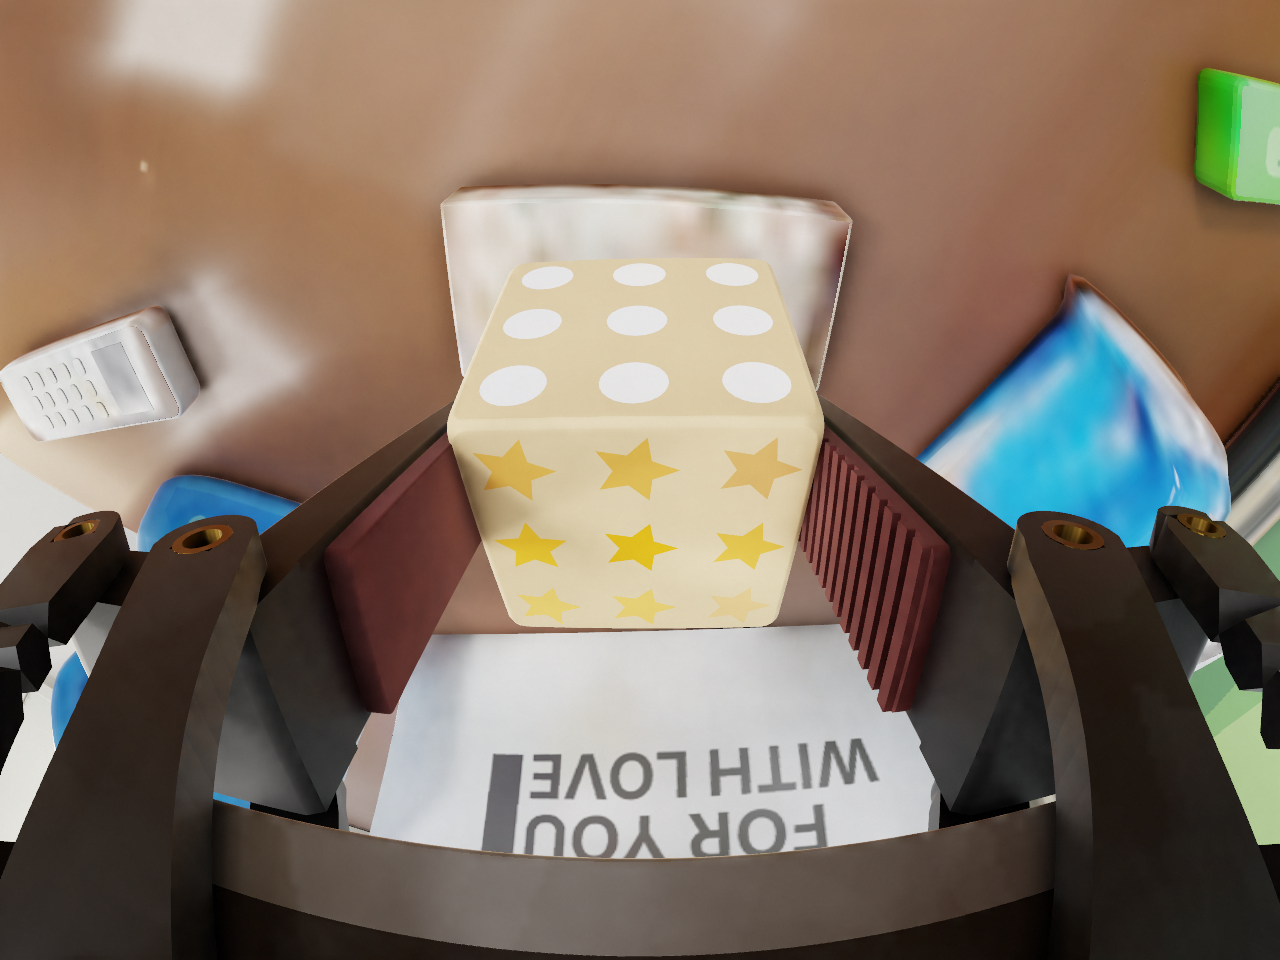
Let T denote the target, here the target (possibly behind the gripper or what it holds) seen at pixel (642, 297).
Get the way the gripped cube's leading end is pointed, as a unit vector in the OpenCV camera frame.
[0.02, -0.71, 0.71]
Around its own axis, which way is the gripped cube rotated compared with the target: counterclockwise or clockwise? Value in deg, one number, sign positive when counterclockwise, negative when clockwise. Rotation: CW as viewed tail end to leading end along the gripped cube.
3
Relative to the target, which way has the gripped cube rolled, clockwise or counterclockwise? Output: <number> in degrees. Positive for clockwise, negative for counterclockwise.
-3
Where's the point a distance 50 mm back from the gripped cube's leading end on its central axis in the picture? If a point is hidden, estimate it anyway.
[639, 521]
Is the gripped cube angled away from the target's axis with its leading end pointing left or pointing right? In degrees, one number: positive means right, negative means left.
-1
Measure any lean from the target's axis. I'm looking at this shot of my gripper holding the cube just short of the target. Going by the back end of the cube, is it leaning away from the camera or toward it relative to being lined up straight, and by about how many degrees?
Away from the camera, 4°
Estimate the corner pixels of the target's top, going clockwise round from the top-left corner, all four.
[438, 202], [854, 218], [818, 393], [460, 379]
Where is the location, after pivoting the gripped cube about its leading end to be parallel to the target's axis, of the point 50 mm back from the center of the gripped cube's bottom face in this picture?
[637, 505]
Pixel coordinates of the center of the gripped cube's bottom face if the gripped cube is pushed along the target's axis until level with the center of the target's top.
[646, 299]
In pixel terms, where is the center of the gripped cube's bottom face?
[643, 362]
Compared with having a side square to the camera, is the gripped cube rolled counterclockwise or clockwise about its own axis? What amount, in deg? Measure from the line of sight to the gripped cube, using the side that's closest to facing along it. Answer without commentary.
counterclockwise, 3 degrees
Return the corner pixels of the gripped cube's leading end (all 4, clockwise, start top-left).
[511, 261], [770, 256], [750, 448], [544, 450]
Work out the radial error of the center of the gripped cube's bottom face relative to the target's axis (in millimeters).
1.3 mm
